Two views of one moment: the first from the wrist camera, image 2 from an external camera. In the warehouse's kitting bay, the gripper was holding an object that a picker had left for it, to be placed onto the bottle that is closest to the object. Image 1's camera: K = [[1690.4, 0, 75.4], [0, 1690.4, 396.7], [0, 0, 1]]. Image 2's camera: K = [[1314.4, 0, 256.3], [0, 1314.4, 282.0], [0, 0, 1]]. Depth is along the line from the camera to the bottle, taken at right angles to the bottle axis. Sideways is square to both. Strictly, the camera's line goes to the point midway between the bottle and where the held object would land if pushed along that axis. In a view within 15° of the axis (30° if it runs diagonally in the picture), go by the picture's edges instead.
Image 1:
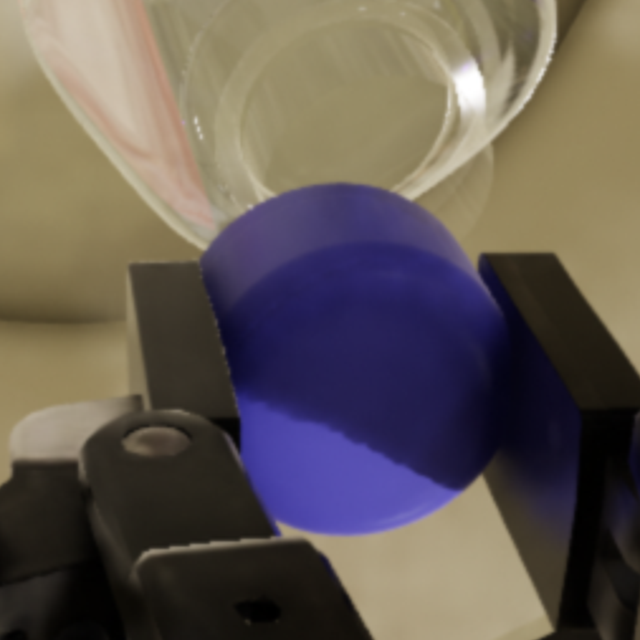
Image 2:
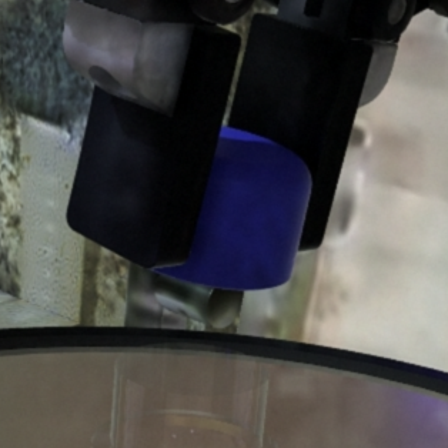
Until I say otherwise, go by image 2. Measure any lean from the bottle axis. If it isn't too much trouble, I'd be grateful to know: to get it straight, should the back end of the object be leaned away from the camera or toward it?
Away

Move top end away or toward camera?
away

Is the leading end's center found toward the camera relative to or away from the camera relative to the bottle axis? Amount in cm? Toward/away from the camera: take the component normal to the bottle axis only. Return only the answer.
1.15 cm away

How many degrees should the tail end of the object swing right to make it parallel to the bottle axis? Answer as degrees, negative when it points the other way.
-8

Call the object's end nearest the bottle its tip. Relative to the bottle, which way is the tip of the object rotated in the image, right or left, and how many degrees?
Left, 8 degrees
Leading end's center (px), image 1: (326, 325)
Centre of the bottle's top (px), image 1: (378, 183)
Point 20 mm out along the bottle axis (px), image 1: (426, 275)
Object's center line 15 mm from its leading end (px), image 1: (354, 388)
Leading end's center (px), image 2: (201, 255)
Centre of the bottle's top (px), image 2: (192, 367)
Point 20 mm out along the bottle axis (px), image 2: (201, 250)
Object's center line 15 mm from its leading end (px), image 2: (220, 171)
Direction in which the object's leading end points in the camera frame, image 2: [-0.22, 0.92, 0.32]
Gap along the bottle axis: 1.63 cm
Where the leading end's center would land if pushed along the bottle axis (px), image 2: (194, 345)
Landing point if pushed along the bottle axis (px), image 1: (296, 249)

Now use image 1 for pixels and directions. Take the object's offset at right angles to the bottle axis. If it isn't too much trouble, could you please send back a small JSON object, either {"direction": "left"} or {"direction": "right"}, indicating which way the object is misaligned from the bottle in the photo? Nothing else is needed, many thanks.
{"direction": "left"}

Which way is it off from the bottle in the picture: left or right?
Left
